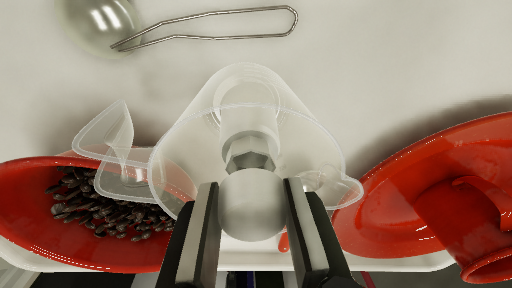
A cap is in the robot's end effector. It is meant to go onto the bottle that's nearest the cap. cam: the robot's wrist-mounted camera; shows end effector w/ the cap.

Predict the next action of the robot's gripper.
Swing the cap's back end 4.2° away from the camera, pivoting on its leading end. Shift the cap 3.0 mm toward the camera. Then push it straight on.
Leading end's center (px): [252, 194]
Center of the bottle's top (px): [250, 168]
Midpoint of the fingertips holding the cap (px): [252, 190]
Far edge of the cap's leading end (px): [253, 216]
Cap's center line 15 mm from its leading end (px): [253, 223]
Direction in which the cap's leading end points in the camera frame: [-0.04, -0.54, 0.84]
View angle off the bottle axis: 44.4°
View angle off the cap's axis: 47.8°
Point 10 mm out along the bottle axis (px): [251, 183]

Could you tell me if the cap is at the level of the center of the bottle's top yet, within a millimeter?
No
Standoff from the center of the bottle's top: 14.2 mm
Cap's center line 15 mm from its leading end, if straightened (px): [254, 224]
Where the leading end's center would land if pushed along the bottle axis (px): [251, 172]
